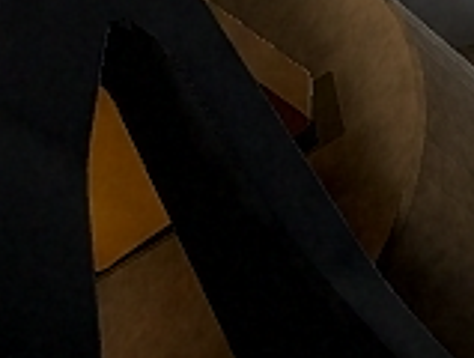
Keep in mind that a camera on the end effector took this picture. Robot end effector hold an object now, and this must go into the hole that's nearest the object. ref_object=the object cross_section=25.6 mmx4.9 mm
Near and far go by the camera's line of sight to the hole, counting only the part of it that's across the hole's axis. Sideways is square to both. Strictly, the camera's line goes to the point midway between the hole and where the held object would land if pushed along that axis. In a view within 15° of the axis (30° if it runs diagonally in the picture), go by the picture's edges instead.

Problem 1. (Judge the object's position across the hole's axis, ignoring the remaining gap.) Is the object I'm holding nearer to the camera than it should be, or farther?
It's nearer than it should be.

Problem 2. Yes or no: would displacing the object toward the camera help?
No

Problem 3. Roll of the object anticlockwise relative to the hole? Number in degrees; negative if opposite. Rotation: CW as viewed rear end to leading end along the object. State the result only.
-4

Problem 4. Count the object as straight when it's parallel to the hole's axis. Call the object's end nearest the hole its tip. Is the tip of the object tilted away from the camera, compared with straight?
No

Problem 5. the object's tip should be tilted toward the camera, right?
no

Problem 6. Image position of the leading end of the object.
(204, 179)

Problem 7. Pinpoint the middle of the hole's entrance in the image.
(185, 194)

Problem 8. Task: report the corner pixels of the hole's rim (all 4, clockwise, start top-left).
(61, 240), (307, 90), (318, 144), (66, 295)

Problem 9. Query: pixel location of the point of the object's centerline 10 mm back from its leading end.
(110, 116)

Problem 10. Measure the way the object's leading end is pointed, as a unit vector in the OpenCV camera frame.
[0.67, 0.53, 0.51]

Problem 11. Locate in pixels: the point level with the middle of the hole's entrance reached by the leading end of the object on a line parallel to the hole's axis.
(226, 194)

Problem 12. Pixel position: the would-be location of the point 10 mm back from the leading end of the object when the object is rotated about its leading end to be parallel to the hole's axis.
(123, 123)
